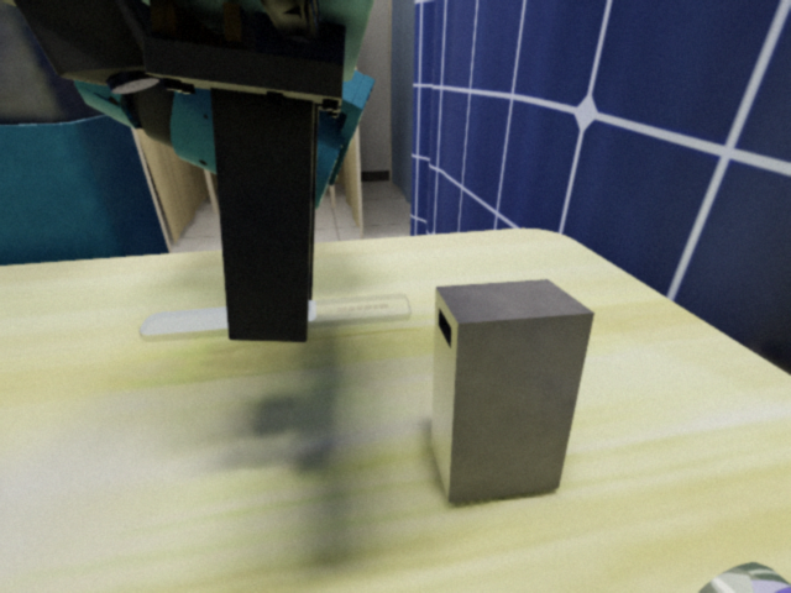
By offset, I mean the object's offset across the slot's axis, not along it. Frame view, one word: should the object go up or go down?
down

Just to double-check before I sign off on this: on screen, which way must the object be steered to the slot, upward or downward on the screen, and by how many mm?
Downward, 8.5 mm
